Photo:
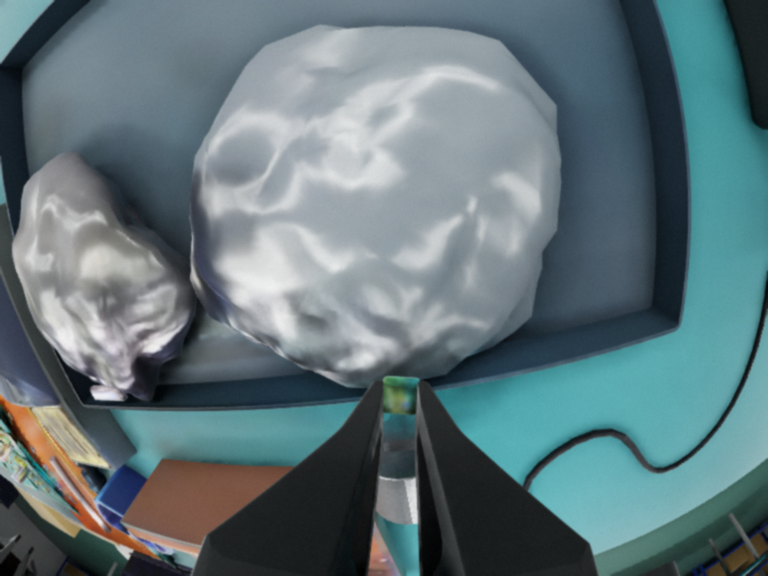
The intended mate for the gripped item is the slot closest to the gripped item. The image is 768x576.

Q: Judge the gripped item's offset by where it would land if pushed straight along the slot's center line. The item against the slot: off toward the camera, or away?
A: toward the camera
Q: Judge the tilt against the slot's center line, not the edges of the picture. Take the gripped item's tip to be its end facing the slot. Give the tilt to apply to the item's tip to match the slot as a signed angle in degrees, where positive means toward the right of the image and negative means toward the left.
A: +11°
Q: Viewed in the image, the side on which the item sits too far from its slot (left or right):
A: Right
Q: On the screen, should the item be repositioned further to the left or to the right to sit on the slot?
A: It should be repositioned further to the left.
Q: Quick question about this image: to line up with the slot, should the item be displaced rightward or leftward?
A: It should be displaced leftward.
